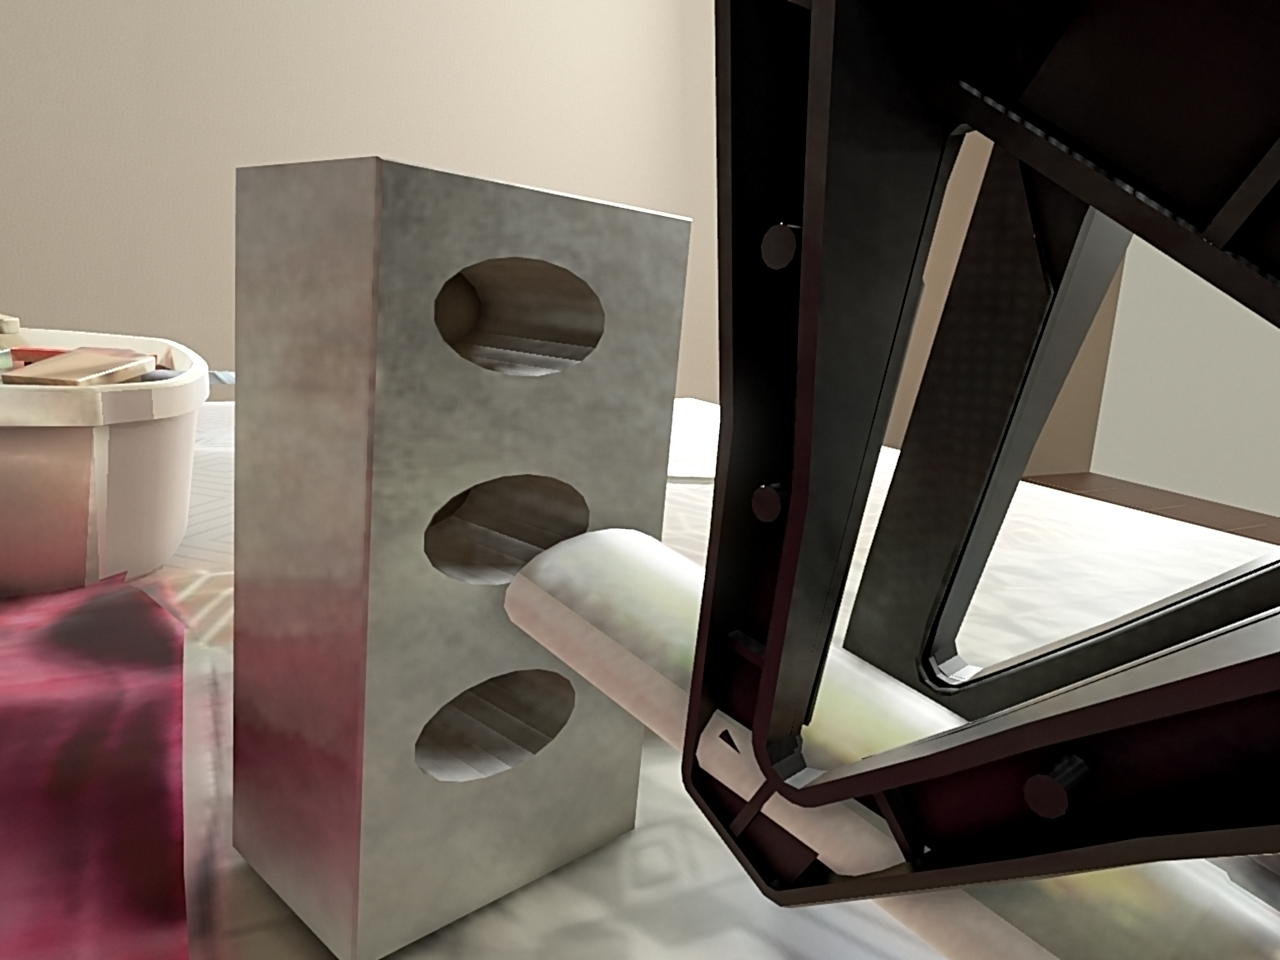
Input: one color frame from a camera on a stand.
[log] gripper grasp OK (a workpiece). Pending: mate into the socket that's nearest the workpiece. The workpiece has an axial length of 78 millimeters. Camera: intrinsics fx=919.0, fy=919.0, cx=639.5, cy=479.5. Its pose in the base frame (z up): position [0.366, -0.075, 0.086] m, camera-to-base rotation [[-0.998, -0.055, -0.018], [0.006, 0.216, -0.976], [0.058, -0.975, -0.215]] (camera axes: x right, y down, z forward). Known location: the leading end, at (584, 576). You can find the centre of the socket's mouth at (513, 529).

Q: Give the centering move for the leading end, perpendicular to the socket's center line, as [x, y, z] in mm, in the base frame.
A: [-0.3, -0.3, 2.4]
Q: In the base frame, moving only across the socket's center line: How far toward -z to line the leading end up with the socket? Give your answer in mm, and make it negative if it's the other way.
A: -2.4
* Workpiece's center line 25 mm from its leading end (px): (747, 684)
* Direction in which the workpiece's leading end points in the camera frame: [-0.68, -0.36, 0.63]
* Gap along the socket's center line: 13.8 mm
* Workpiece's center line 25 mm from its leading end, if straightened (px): (757, 641)
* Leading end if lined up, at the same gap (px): (588, 556)
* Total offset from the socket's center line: 2.4 mm
